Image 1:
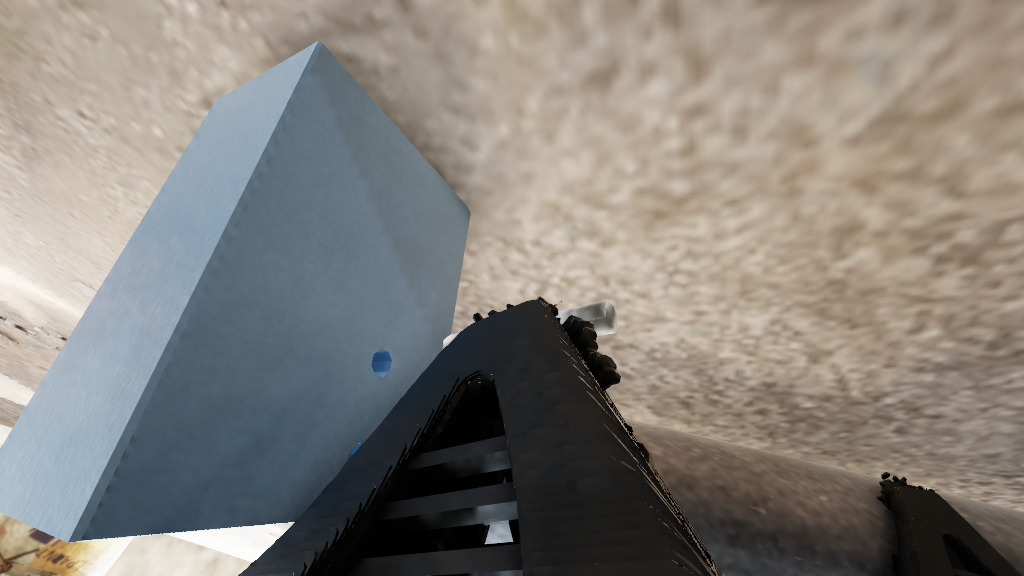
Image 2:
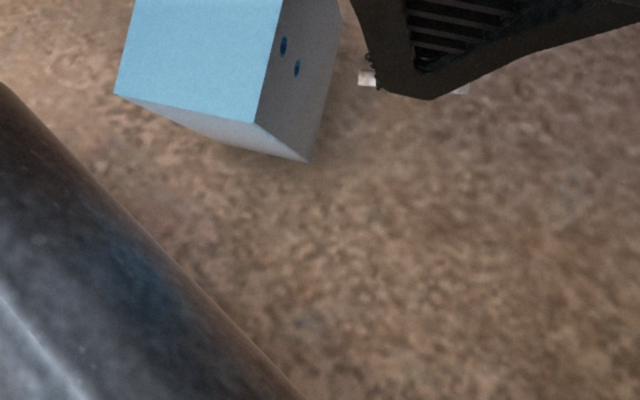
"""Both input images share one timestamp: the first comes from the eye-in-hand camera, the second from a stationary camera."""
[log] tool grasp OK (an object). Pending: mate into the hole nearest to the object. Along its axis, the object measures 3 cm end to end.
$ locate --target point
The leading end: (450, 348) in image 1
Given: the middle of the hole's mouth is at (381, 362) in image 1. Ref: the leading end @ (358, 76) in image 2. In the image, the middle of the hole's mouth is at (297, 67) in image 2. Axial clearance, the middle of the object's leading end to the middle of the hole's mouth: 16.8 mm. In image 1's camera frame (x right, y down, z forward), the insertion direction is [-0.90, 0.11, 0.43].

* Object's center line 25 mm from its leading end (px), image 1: (581, 322)
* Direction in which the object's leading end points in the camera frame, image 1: [-0.84, 0.23, 0.49]
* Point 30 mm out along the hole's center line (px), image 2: (405, 89)
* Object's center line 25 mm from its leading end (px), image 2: (450, 84)
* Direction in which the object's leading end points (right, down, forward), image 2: [-0.99, -0.10, 0.08]
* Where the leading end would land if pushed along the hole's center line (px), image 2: (299, 65)
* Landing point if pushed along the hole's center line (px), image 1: (379, 352)
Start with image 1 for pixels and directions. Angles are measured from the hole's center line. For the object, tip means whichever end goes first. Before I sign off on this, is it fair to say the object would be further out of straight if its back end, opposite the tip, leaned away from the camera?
No
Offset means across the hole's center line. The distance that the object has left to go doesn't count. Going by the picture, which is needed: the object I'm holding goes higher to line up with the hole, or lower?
lower
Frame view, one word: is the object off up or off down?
up
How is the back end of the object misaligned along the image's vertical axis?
Tilted up
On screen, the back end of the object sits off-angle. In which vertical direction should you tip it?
Down
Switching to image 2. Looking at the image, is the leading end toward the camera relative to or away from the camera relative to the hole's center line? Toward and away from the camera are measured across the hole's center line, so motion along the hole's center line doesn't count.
Away
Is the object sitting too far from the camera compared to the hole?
Yes
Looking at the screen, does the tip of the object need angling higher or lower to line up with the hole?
Higher
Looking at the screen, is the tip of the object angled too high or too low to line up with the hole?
Too low
